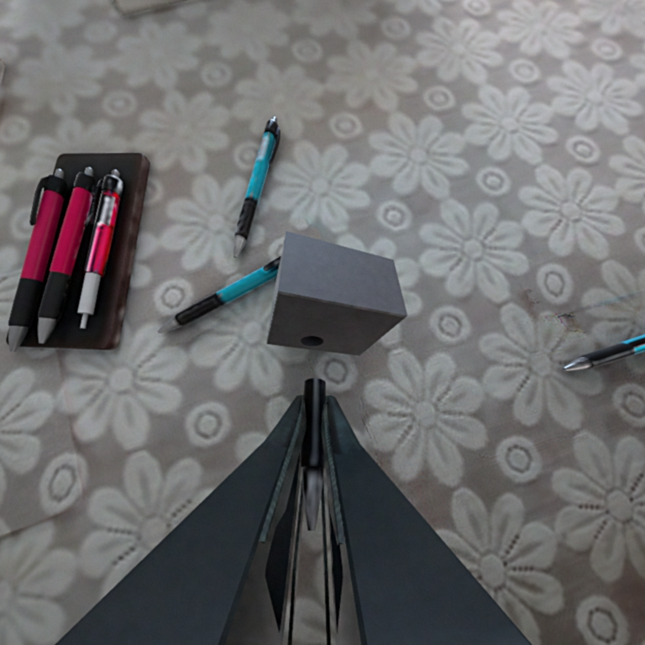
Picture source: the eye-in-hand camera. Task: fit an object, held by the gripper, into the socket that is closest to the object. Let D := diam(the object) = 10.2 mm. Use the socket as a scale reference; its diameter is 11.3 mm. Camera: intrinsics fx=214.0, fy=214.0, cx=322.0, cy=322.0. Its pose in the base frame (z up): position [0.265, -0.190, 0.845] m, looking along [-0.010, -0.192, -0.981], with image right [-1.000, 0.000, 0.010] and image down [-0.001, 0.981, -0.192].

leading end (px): (314, 382)
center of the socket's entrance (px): (312, 341)
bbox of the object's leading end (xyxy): [303, 378, 325, 387]
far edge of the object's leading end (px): (314, 387)
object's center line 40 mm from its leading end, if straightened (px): (313, 491)
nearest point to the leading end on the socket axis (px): (311, 379)
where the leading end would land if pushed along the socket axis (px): (315, 346)
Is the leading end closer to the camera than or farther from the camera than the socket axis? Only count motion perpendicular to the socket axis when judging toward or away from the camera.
farther
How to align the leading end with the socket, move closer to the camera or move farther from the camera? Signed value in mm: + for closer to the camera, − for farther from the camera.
+5.5
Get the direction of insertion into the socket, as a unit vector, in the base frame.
[0.00, -0.94, -0.34]
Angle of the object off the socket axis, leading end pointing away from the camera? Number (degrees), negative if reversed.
+9
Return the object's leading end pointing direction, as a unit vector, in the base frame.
[-0.01, -0.87, -0.49]
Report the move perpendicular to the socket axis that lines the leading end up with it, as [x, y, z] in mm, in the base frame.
[1.5, -1.9, 5.2]
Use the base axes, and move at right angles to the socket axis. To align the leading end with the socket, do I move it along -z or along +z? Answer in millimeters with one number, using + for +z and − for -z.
+5.2
